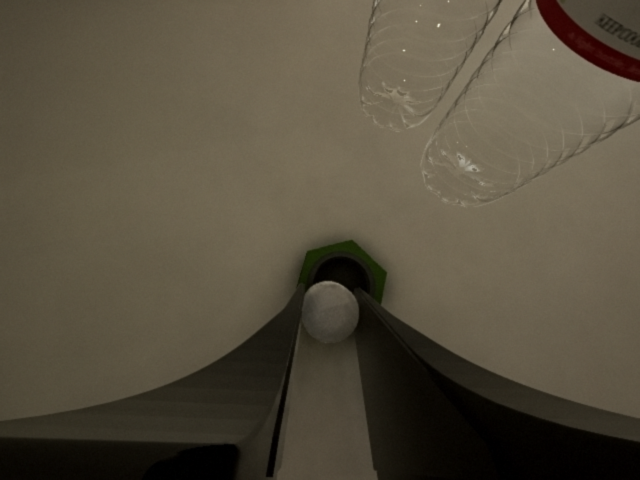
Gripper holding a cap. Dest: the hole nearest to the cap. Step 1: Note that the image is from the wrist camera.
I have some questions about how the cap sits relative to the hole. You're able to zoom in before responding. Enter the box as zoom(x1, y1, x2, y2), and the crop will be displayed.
zoom(240, 220, 420, 400)
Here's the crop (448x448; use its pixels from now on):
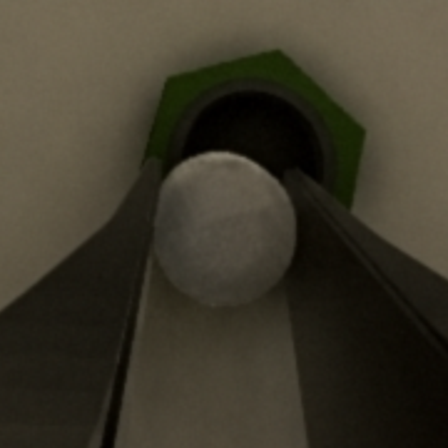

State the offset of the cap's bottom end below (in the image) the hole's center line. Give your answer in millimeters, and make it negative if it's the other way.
13

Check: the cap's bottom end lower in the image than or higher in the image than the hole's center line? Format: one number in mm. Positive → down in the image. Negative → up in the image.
13

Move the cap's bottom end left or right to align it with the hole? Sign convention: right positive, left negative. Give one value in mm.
9

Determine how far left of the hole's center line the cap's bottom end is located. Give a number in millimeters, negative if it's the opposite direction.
9

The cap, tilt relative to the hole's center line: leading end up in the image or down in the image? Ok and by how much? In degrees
up, 10.8°

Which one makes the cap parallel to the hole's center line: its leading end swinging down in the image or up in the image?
down

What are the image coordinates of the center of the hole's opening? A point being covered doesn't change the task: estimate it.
(252, 161)

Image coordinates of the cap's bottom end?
(218, 218)

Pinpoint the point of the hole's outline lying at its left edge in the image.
(180, 160)

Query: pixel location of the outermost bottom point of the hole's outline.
(254, 236)

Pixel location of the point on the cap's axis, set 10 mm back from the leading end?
(223, 228)

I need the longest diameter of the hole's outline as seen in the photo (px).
147 px

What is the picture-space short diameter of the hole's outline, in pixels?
142 px

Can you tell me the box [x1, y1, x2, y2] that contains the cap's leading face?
[152, 152, 283, 286]

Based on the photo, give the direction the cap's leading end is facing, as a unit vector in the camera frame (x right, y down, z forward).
[-0.07, 0.09, 0.99]

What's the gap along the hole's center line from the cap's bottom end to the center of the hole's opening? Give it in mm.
Can't tell exactly when looking along the axis: roughly 4 to 19 mm. A side view would settle it.

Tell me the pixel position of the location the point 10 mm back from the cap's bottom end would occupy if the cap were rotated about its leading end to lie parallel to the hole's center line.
(221, 218)

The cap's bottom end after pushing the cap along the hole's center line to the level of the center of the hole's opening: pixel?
(216, 218)
